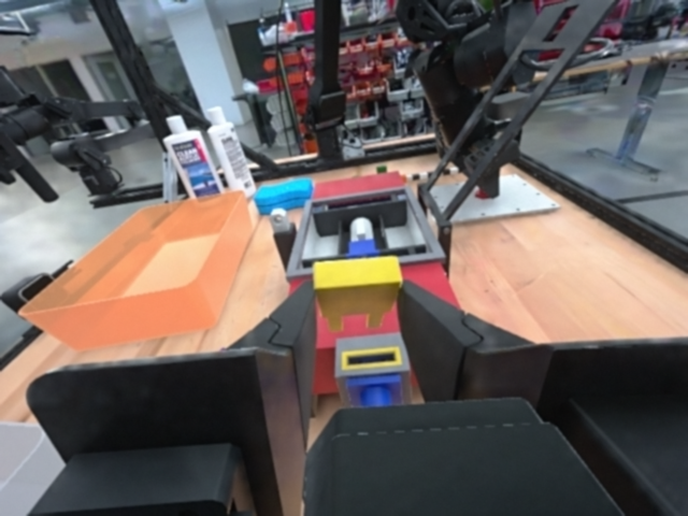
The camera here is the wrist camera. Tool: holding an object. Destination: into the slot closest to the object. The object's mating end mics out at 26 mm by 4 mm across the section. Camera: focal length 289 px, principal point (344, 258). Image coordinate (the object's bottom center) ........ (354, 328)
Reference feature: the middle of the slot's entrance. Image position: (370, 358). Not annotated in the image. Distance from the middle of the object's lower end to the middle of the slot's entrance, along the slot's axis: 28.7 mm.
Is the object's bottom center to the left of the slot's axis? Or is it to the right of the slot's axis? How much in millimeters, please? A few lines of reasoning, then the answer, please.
Bottom at (354, 328), slot at (370, 358)
Gap along the axis ≈ 28.7 mm
Pushed straight in, it lands at (361, 361)
Its miss has a component of 10.2 px to the left
Scale that way ≈ 1.72 px/mm
Offset = 10.2 / 1.72 = 5.9 mm
=> Left, 5.9 mm
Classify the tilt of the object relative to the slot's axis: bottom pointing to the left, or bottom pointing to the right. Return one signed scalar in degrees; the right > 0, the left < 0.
-5
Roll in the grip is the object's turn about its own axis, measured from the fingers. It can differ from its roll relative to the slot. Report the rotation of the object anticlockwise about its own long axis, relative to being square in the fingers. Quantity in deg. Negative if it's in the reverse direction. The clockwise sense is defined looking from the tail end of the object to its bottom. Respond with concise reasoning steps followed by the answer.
Across its bottom, its midline runs from (331, 330) to (377, 326)
Square in the fingers, that would run from (331, 329) to (377, 327)
So it's rolled about 2° anticlockwise
=> +2
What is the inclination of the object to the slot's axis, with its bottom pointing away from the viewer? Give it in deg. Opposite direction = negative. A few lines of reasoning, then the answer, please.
If it were straight, the object would be seen about 42° from end-on
It's seen about 18° from end-on
Its tail end leans 42 - 18 = 24° toward the viewer, so its bottom points away from the viewer
=> +24
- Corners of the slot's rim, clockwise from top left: (346, 355), (394, 351), (396, 360), (346, 365)
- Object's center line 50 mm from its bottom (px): (356, 285)
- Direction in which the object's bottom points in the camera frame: [0.02, 0.53, 0.85]
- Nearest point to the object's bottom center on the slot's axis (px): (365, 324)
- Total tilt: 25°
